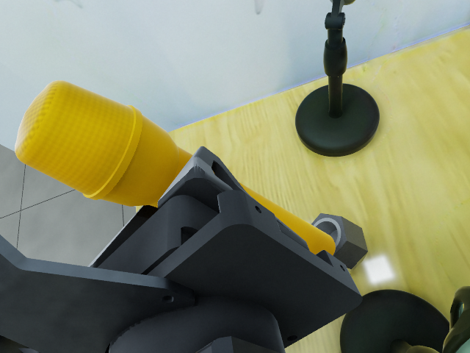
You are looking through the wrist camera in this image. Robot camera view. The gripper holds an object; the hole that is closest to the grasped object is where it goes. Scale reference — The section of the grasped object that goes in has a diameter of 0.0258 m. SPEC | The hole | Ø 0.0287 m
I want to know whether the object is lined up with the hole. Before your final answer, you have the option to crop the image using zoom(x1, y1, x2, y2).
zoom(270, 220, 390, 340)
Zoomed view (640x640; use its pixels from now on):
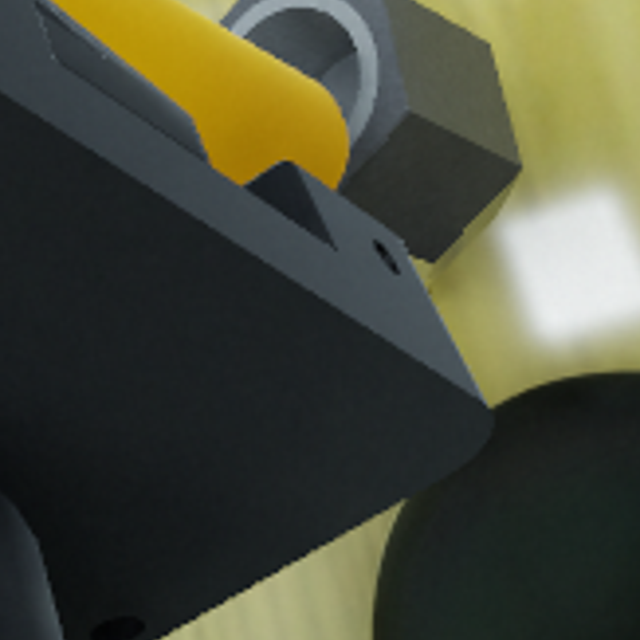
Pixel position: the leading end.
[285, 148]
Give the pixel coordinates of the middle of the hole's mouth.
[289, 83]
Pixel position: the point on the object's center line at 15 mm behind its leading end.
[239, 128]
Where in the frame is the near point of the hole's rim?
[353, 111]
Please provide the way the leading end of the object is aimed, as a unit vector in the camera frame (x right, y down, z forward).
[0.68, 0.37, 0.64]
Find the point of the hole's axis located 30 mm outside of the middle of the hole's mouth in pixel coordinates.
[186, 33]
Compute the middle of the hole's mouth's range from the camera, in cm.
31.1 cm
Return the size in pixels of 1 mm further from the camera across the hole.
4.6
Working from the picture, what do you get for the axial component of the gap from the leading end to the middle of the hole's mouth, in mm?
15.5
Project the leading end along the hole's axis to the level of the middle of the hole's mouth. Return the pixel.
[338, 172]
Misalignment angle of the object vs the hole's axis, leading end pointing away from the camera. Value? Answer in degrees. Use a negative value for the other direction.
7
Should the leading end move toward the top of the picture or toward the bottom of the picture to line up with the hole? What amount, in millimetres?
10.6 mm up
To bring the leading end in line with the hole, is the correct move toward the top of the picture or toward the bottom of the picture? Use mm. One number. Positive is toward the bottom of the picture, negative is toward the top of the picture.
-10.6
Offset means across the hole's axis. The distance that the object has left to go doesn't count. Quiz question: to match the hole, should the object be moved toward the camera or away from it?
Away from it
